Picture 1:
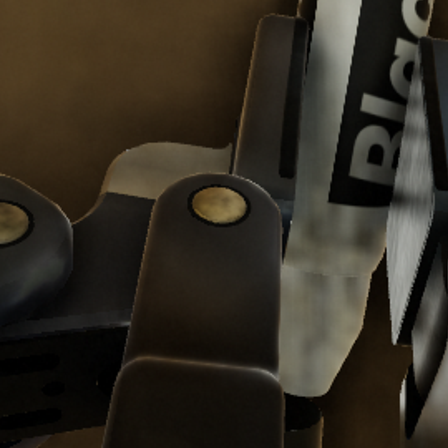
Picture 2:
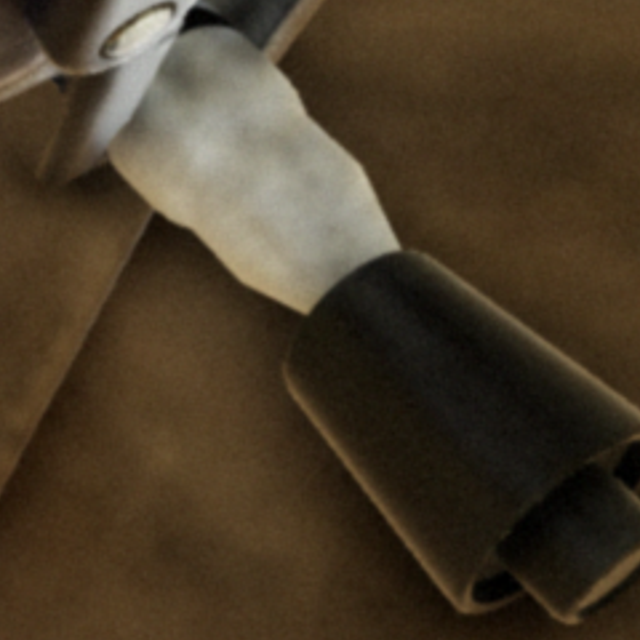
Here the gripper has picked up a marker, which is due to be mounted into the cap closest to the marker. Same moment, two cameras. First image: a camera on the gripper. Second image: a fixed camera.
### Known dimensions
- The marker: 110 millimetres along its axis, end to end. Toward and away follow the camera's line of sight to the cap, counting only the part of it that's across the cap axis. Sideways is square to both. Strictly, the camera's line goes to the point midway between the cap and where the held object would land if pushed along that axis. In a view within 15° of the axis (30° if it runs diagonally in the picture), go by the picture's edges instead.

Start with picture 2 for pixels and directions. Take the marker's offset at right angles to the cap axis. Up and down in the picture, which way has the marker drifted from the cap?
Up

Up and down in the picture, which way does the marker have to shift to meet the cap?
Down

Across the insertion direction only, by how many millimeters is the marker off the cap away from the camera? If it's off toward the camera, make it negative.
+4 mm
